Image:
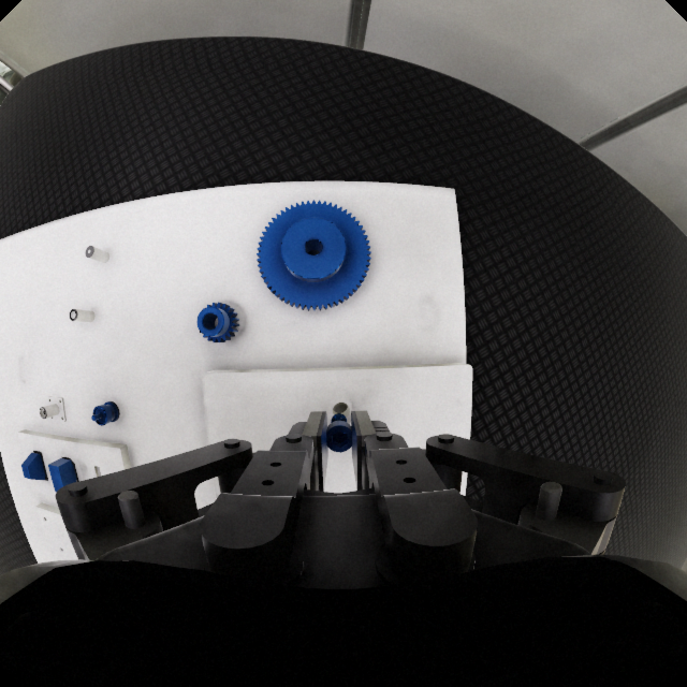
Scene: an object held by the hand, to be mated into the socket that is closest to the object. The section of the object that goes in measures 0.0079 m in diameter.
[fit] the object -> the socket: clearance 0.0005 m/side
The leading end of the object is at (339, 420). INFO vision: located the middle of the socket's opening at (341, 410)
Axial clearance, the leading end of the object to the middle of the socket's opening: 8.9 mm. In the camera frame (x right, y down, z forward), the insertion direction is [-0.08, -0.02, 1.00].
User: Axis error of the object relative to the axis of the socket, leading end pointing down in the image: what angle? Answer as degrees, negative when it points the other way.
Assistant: -2
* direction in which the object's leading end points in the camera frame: [-0.02, -0.05, 1.00]
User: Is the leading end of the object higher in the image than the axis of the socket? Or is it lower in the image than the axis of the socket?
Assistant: lower
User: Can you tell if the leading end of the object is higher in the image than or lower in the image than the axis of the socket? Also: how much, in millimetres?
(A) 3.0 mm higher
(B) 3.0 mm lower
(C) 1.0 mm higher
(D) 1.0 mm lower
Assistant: B
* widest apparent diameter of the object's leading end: 16 px
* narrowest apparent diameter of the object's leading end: 15 px
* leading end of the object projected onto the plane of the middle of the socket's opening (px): (337, 416)
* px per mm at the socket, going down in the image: 1.8
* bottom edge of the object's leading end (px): (339, 428)
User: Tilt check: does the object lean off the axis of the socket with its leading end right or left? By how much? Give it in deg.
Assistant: 3° right
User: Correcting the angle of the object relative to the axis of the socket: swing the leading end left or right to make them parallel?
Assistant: left
